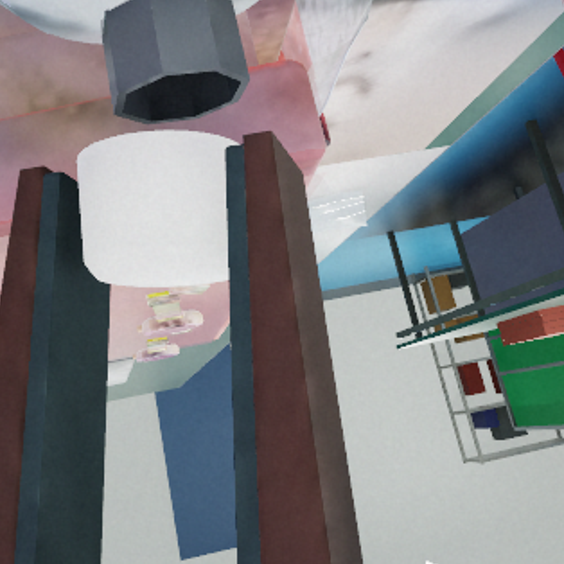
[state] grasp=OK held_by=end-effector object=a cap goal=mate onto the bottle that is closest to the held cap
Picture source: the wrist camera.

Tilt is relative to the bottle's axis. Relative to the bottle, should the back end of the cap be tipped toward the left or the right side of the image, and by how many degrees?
Toward the right side, 8 degrees
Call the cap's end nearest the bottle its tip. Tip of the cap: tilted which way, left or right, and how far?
8° to the right
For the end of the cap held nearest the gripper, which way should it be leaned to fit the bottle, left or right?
right
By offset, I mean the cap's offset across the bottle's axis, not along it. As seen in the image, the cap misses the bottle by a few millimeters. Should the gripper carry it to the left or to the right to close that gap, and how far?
To the right, 4.9 mm
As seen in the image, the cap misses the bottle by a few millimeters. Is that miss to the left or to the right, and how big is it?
To the left, 4.9 mm
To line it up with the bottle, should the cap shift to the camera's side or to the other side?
the camera's side
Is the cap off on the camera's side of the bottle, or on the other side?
the other side
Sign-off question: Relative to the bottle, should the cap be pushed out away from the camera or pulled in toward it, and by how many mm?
In toward the camera, 4.3 mm
